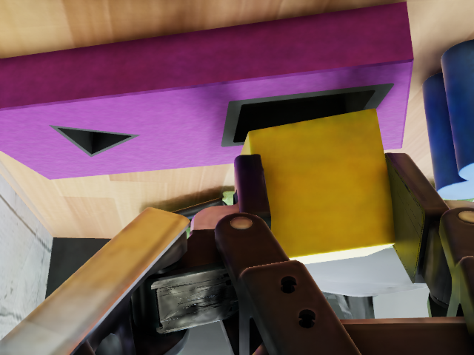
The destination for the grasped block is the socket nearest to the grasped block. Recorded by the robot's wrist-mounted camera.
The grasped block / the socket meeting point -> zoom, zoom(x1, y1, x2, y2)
zoom(140, 40, 410, 310)
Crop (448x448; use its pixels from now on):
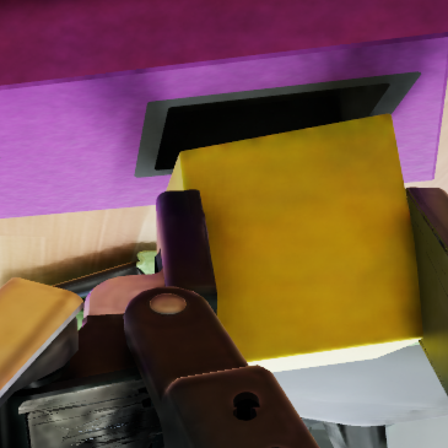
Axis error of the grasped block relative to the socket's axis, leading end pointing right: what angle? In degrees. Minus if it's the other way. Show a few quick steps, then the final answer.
Leading end at [266, 158]
30 mm back along its center line: [289, 307]
If it were straight, that would be at [274, 305]
The difference has a component of 15.4 px right
At about 5.36 px/mm, that's 15.4 / 5.36 = 2.9 mm
Its back end leans asin(2.9 / 30) = 6° that way, so its leading end points left
Answer: -6
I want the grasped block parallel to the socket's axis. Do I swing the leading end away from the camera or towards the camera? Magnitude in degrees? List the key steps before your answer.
If it were straight, the grasped block would be seen about 67° from end-on
It's seen about 72° from end-on
Its back end leans 72 - 67 = 5° away from the camera, so its leading end points towards the camera
Answer: away, 5°
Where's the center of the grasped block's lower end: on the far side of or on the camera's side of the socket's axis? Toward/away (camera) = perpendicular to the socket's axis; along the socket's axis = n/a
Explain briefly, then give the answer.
Leading end at [266, 158], socket at [260, 131]
Gap along the axis ≈ 4.2 mm
Pushed straight in, it lands at [265, 138]
Its miss has a component of 7.8 px away from the camera
Scale that way ≈ 2.13 px/mm
Offset = 7.8 / 2.13 = 3.7 mm
Answer: far side
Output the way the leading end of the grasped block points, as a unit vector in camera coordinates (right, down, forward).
[-0.11, -0.96, 0.25]
